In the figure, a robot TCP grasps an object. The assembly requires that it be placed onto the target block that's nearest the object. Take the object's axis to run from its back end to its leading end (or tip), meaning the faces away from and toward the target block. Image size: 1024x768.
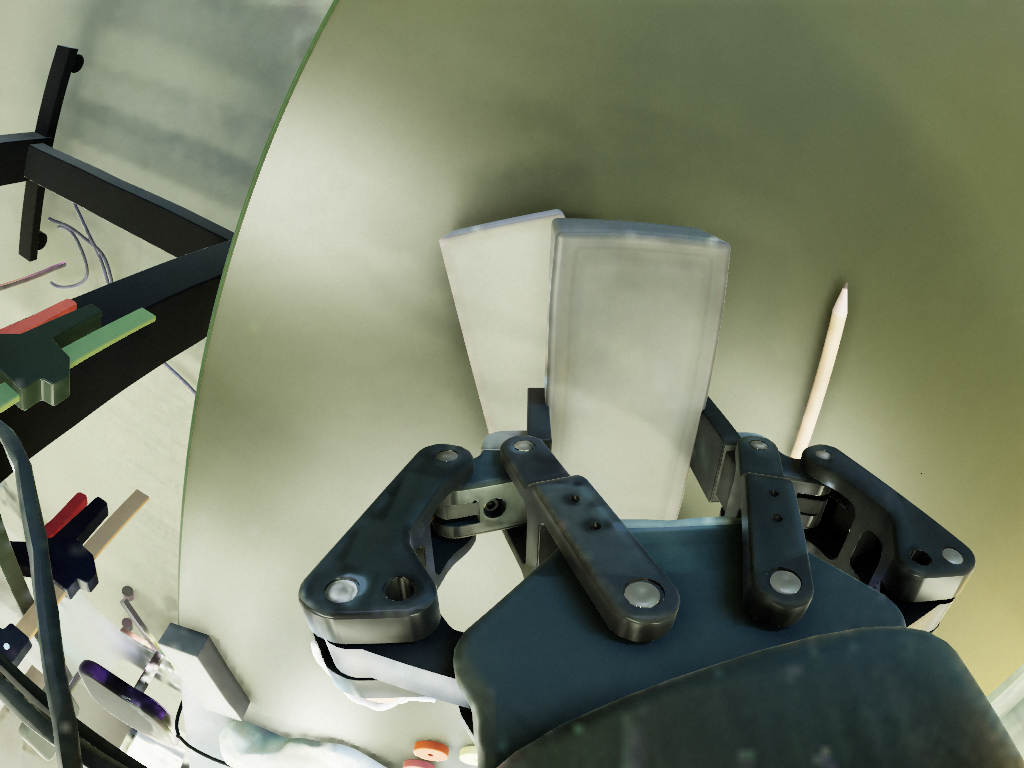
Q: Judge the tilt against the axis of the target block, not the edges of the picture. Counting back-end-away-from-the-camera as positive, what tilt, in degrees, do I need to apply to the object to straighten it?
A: -2 degrees
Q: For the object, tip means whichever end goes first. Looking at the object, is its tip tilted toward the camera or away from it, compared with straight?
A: toward
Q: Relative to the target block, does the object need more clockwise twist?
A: No.
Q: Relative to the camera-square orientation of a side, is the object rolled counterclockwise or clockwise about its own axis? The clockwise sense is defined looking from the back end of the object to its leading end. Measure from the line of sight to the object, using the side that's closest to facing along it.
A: clockwise
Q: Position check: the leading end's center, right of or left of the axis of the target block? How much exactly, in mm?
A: right, 29 mm
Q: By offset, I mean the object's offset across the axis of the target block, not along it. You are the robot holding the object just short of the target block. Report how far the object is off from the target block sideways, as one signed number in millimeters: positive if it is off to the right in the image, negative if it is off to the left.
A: +29 mm
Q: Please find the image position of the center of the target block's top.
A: (532, 375)
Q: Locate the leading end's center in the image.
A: (611, 394)
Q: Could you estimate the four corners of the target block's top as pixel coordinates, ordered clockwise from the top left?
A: (438, 240), (565, 214), (608, 485), (505, 501)
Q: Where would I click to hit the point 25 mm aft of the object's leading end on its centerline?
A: (621, 429)
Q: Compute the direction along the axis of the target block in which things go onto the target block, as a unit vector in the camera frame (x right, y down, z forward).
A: [0.04, -0.41, 0.91]
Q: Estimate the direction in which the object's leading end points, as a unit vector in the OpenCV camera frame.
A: [0.04, -0.44, 0.90]
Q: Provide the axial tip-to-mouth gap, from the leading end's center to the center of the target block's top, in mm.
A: 24 mm
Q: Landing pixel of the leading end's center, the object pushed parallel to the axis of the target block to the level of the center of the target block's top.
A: (603, 368)
